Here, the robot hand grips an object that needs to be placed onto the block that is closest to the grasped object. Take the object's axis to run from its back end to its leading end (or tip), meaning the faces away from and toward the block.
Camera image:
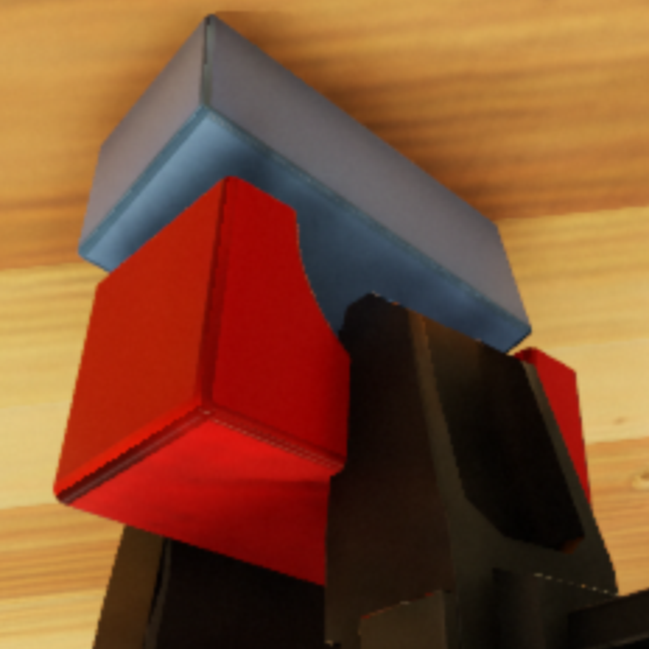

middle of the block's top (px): (319, 297)
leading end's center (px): (350, 331)
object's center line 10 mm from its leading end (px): (348, 396)
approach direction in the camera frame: [-0.10, -0.63, 0.77]
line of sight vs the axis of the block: 39°
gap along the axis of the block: 8 mm
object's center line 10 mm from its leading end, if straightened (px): (356, 383)
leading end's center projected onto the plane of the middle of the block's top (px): (345, 291)
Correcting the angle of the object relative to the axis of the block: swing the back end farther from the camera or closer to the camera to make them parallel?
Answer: closer
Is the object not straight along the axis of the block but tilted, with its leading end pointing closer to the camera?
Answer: yes
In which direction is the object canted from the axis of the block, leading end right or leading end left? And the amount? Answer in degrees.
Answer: 7° right
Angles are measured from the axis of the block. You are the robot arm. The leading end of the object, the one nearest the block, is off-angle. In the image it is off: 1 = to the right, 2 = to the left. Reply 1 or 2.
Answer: 1
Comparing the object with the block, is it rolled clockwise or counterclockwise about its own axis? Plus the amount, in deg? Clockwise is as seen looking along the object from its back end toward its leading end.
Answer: 0°
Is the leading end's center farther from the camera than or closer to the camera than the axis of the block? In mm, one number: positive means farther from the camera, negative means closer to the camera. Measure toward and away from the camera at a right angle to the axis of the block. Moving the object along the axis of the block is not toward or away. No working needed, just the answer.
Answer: -1
